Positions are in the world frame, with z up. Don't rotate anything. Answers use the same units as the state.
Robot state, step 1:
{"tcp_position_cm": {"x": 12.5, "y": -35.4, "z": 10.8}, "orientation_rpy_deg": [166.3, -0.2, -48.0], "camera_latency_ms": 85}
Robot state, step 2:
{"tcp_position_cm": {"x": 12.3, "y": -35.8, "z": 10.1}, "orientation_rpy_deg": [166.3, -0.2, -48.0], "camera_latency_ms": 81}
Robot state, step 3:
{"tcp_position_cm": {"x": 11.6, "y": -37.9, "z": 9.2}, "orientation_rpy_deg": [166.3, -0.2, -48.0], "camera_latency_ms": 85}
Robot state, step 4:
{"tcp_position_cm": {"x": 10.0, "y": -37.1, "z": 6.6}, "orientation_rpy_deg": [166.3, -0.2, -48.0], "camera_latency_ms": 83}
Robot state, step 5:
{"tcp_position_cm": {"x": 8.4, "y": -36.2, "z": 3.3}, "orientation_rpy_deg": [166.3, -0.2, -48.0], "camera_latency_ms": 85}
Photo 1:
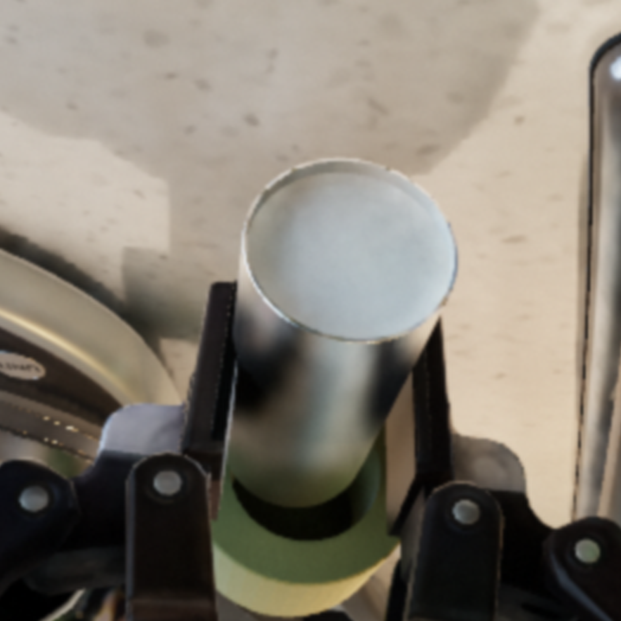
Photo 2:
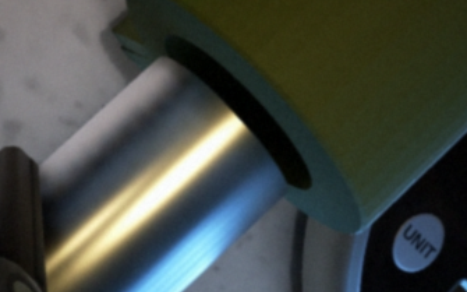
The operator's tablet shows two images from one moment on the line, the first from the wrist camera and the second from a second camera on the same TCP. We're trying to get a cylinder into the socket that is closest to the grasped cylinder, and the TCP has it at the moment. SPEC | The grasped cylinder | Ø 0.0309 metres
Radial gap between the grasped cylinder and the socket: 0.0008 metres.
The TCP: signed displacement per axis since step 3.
{"x": -3.2, "y": 1.7, "z": -5.9}
